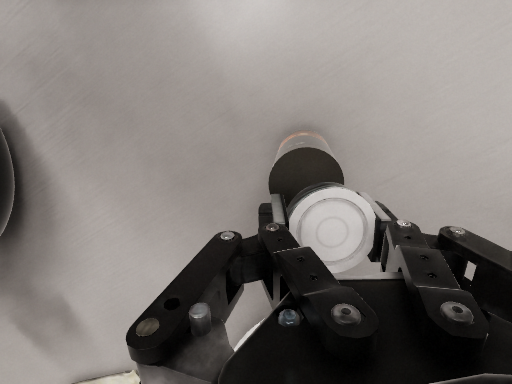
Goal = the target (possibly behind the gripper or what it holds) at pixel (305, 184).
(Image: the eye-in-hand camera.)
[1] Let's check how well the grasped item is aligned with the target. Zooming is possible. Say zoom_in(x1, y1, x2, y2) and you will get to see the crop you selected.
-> zoom_in(220, 100, 440, 320)
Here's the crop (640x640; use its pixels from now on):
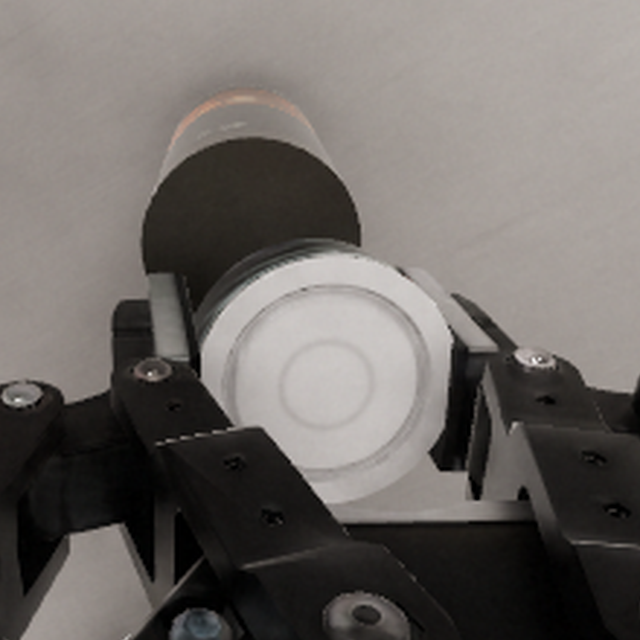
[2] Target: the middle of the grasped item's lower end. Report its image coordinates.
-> (306, 357)
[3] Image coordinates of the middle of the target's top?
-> (249, 246)
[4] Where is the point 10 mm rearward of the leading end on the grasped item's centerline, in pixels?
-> (321, 378)
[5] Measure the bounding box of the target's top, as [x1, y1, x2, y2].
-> [141, 138, 360, 346]
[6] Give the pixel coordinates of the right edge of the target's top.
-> (362, 229)
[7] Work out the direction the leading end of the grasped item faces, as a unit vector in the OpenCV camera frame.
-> [-0.02, -0.24, 0.97]
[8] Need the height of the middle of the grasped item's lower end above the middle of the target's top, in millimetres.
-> 20.0
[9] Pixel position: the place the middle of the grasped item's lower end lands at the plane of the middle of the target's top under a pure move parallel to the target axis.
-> (297, 314)
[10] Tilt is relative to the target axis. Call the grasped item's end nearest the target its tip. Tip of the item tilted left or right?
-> Left
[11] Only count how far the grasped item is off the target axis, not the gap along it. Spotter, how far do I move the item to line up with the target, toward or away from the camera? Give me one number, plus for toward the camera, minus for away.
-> +14.6 mm
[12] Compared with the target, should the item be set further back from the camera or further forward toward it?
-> Further forward
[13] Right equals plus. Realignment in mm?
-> -7.0 mm
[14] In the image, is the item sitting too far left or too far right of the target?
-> Right
